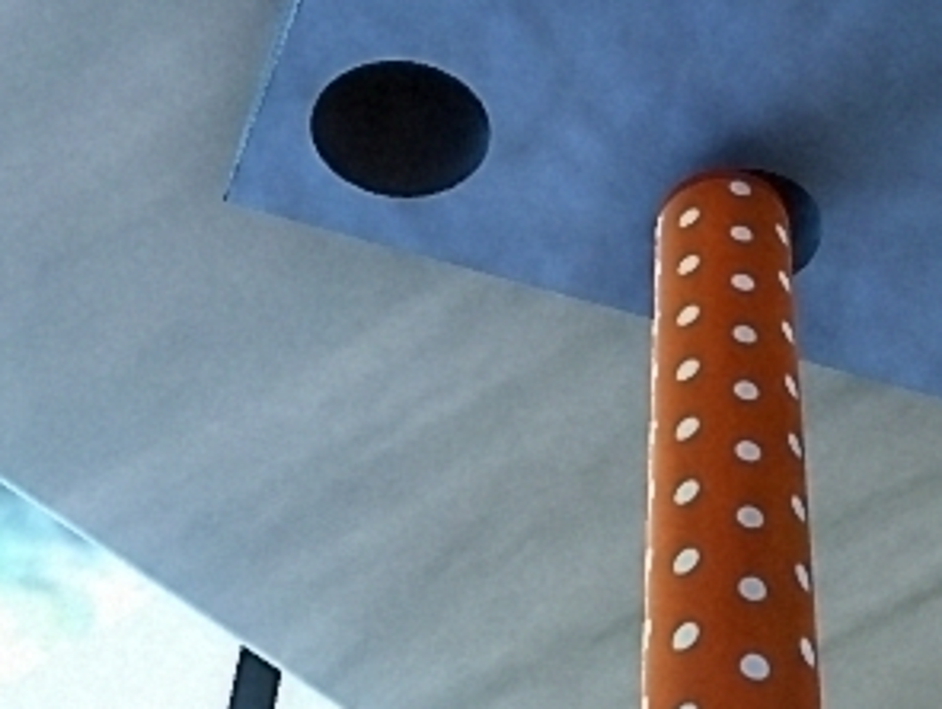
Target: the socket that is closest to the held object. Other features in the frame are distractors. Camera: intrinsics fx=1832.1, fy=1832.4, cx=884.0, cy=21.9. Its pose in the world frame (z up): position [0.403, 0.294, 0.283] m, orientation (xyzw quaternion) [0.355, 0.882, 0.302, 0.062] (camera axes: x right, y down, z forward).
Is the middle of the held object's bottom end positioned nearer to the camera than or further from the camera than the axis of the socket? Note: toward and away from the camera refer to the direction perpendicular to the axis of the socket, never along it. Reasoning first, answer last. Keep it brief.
Leading end at (723, 218), socket at (741, 232)
Gap along the axis ≈ 3.2 mm
Pushed straight in, it lands at (722, 198)
Its miss has a component of 34.4 px nearer to the camera
Scale that way ≈ 6.82 px/mm
Offset = 34.4 / 6.82 = 5.0 mm
=> nearer
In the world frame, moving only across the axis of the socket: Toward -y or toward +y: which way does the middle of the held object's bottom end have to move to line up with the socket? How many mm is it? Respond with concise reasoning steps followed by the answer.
Move to the right ≈ 1.9 mm, along [-0.74, 0.67, 0.00]
Move further from the camera ≈ 5.0 mm, along [0.67, 0.74, 0.00]
y: 1.9 × 0.67 + 5.0 × 0.74 = 5.0 mm
=> +y, 5.0 mm
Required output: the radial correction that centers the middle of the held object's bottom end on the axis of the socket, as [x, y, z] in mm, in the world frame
[2.0, 5.0, 0.0]
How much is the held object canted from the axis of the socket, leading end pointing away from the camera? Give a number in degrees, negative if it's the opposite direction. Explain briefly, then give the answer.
Leading end at (723, 218)
50 mm back along its center line: (729, 580)
If it were straight, that would be at (742, 603)
The difference has a component of 23.3 px nearer to the camera
At about 7.41 px/mm, that's 23.3 / 7.41 = 3.1 mm
Its rear end leans asin(3.1 / 50) = 4° that way, so its leading end points further from the camera
=> 4
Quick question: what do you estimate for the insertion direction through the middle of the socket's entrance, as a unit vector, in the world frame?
[0.00, 0.00, -1.00]
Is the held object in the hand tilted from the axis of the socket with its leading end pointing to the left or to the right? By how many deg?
right, 1 degree
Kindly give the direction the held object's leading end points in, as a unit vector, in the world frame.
[0.03, 0.06, -1.00]
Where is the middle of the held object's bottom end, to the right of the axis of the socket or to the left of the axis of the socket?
left
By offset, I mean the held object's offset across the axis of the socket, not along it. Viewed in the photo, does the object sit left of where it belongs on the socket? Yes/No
Yes
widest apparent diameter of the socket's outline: 164 px
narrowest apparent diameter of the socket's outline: 122 px
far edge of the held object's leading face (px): (726, 268)
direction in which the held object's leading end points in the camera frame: [-0.08, -0.53, 0.85]
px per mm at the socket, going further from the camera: 6.7
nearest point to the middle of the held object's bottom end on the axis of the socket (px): (742, 251)
